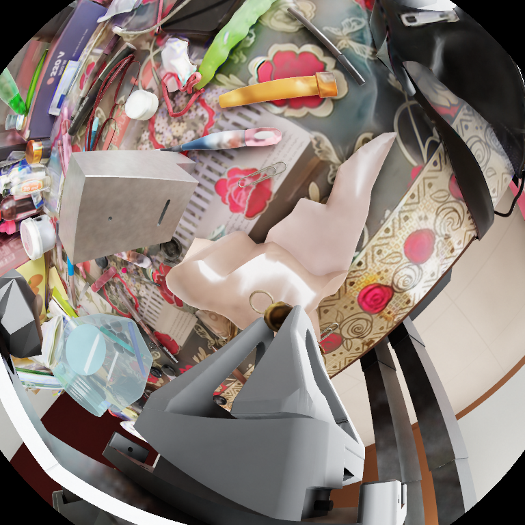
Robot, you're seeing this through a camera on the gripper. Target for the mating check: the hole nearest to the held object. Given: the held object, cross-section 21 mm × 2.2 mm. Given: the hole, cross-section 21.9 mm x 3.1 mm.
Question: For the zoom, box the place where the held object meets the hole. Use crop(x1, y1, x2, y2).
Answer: crop(100, 120, 390, 410)
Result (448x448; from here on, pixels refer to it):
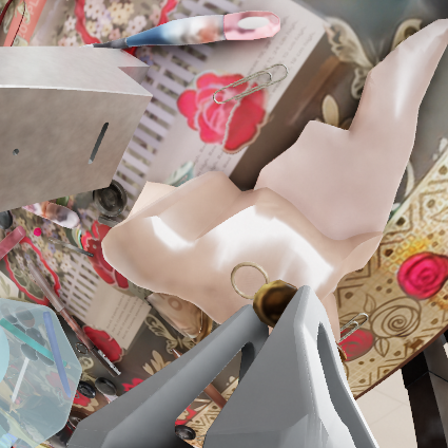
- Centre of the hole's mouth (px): (98, 143)
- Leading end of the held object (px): (234, 267)
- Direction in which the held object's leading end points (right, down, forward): [-0.76, -0.65, 0.09]
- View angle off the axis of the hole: 53.1 deg
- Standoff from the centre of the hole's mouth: 79.2 mm
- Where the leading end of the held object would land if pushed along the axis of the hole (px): (102, 142)
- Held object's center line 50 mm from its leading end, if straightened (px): (334, 355)
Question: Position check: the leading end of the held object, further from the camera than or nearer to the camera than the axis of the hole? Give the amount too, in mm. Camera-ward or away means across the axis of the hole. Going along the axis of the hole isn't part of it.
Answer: Further, 1.8 mm
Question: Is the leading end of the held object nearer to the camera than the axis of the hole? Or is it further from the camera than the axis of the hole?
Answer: Further
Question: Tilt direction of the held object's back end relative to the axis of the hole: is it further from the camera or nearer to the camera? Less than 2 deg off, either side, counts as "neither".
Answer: Further
